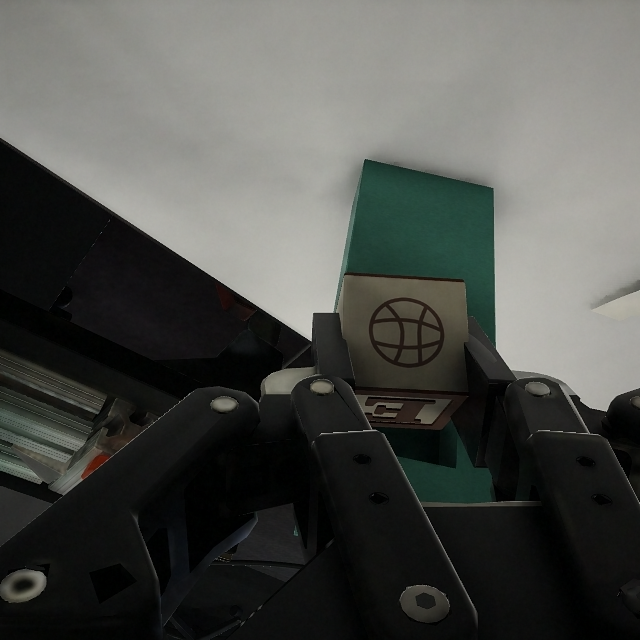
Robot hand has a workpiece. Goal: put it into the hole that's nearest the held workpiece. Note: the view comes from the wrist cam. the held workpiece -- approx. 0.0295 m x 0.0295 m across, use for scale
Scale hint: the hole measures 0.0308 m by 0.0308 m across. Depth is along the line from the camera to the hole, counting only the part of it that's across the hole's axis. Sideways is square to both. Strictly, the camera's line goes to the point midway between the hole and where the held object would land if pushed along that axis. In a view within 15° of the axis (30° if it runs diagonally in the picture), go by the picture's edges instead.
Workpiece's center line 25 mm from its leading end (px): (402, 339)
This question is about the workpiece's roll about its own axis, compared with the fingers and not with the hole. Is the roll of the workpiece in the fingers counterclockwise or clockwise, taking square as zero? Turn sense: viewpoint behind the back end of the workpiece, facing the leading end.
Clockwise
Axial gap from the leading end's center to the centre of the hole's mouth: 12.4 mm
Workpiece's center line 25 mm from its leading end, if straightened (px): (410, 319)
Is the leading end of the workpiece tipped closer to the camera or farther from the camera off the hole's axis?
Farther
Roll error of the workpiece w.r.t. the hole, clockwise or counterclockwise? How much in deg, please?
Counterclockwise, 8 degrees
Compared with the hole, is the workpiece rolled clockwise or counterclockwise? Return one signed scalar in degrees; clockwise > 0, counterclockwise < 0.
-8
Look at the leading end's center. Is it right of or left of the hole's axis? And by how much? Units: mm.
Left, 8.8 mm
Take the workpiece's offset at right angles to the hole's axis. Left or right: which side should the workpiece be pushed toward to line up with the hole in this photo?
right
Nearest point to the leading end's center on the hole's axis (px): (416, 385)
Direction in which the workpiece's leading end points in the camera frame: [-0.07, 0.41, 0.91]
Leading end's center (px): (385, 374)
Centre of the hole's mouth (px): (405, 408)
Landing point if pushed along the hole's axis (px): (375, 397)
